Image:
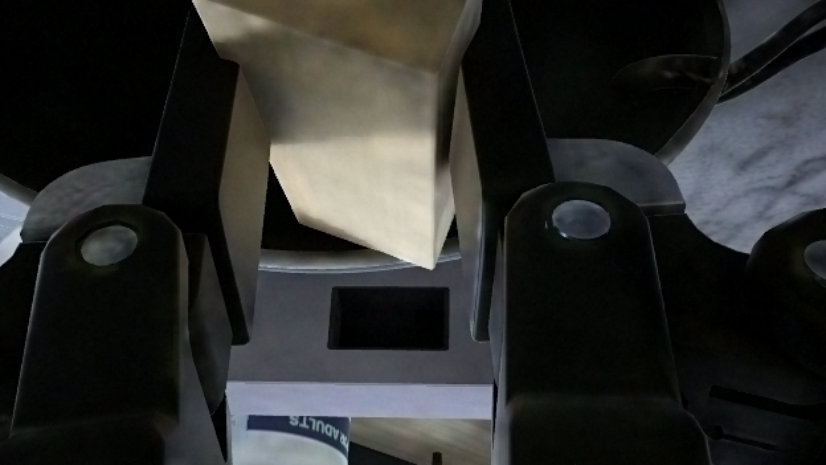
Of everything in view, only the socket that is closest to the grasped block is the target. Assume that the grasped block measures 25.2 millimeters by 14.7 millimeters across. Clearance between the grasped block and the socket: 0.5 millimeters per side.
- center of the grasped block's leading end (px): (379, 209)
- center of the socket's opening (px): (389, 317)
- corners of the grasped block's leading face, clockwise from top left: (328, 148), (462, 194), (433, 271), (297, 223)
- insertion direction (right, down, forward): [0.08, 0.50, 0.86]
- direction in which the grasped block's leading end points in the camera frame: [0.07, 0.22, 0.97]
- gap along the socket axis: 62.4 mm
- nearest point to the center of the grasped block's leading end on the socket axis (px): (368, 156)
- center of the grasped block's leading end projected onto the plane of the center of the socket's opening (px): (397, 361)
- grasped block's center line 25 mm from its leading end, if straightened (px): (368, 114)

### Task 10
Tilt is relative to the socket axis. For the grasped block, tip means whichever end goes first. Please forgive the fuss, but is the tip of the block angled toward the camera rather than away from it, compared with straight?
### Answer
No

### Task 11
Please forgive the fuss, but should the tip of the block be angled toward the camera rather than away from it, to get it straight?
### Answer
Yes

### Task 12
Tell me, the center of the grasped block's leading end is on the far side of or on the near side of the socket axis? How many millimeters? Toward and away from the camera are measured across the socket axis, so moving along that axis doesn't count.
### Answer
near side, 11.9 mm

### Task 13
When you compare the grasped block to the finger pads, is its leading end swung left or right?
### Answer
right

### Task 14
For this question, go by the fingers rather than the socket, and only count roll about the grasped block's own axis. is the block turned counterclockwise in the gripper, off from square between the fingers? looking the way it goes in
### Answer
no

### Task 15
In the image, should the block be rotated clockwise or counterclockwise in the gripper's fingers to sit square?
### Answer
counterclockwise

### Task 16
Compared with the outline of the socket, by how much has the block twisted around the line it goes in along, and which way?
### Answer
Clockwise, 19°.
